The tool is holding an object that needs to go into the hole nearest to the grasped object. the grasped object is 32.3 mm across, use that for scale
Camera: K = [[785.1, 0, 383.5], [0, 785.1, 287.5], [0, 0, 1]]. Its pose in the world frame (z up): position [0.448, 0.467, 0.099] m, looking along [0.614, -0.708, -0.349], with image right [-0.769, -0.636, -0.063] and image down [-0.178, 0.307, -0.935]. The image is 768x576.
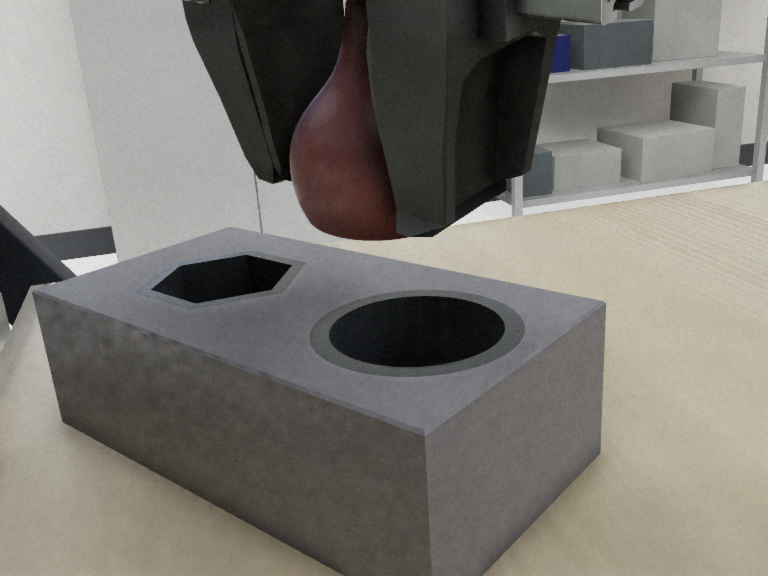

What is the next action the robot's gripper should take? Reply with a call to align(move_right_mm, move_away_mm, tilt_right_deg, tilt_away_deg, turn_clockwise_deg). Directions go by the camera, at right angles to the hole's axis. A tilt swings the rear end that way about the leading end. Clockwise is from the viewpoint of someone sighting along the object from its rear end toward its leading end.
align(5.8, -3.4, -2, 9, 0)
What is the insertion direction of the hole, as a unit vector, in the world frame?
[0.00, 0.00, -1.00]
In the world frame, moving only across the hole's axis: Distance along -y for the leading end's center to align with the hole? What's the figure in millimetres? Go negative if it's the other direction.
1.1
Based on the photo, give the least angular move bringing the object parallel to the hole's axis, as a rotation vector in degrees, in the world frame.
[6, 7, 0]
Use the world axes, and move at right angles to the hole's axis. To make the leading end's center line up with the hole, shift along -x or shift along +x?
-x
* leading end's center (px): (379, 209)
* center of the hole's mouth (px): (416, 327)
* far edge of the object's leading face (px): (379, 181)
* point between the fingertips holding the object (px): (384, 189)
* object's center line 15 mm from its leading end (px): (376, 133)
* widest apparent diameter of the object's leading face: 152 px
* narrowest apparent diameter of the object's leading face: 61 px
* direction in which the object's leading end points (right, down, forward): [0.04, 0.87, 0.49]
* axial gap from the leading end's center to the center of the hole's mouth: 23.6 mm
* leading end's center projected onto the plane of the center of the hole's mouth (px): (387, 322)
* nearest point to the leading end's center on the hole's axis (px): (410, 212)
